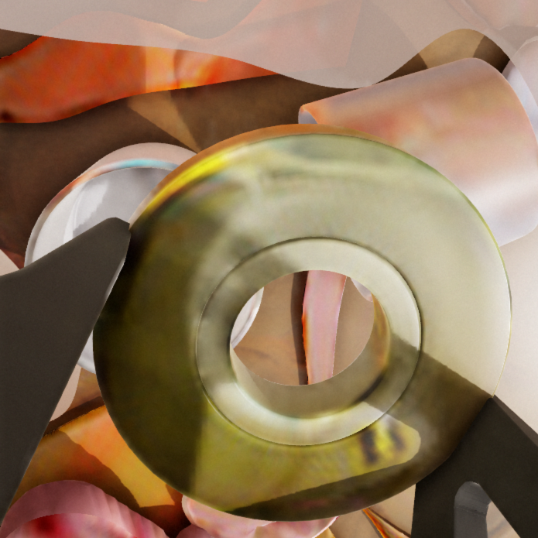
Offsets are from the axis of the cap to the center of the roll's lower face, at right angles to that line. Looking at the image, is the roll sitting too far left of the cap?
No

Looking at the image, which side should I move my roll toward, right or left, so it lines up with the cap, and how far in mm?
Left, 24.2 mm

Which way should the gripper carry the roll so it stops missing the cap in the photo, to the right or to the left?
It should carry it to the left.

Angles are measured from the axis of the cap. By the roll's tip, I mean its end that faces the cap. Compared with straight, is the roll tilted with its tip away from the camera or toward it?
It's tilted with its tip toward the camera.

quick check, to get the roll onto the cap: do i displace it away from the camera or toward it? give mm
away from the camera, 0.6 mm

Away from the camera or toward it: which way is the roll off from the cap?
toward

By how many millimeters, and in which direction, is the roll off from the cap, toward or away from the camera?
0.6 mm toward the camera
